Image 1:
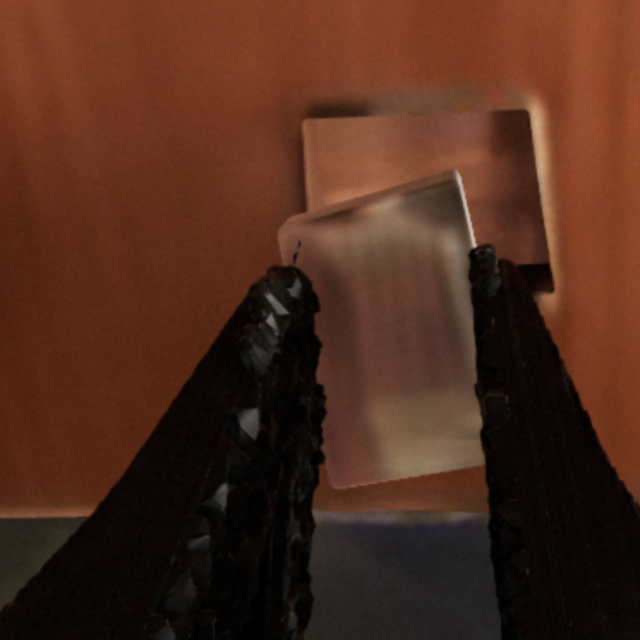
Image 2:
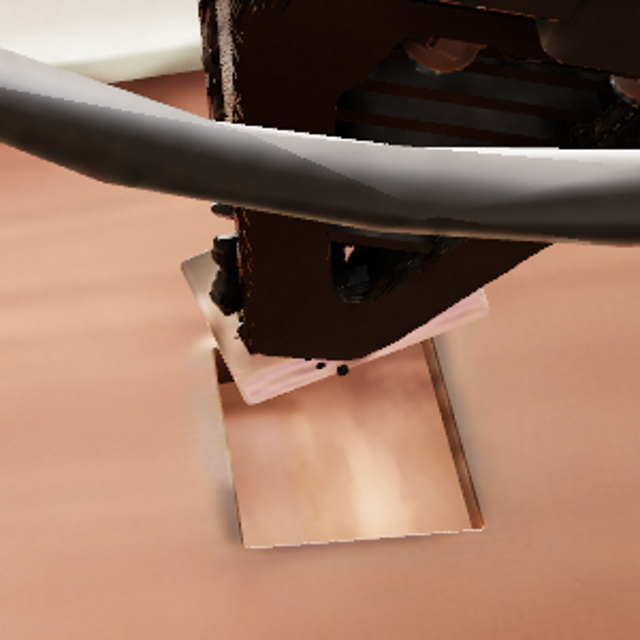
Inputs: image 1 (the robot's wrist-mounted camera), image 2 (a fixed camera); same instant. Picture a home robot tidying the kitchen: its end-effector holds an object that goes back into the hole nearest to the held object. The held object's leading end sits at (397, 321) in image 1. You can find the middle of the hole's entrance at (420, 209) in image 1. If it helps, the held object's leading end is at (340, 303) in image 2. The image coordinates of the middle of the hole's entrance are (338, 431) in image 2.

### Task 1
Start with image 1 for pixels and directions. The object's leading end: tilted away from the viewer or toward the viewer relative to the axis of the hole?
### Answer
Away
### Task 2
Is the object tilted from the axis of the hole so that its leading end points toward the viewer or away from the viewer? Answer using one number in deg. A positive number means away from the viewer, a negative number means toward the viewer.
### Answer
12
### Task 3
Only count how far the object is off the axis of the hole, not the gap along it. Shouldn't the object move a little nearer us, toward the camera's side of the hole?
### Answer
Yes
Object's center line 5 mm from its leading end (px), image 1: (394, 337)
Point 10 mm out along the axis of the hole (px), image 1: (414, 241)
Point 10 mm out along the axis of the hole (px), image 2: (337, 388)
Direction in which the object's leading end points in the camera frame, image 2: [0.24, 0.57, 0.78]
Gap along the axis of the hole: 28.5 mm
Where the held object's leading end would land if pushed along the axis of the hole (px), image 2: (344, 431)
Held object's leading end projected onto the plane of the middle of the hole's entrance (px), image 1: (419, 213)
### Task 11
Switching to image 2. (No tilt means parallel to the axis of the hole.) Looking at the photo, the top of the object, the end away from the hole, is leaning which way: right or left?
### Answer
left
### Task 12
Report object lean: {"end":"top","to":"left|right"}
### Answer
{"end":"top","to":"left"}
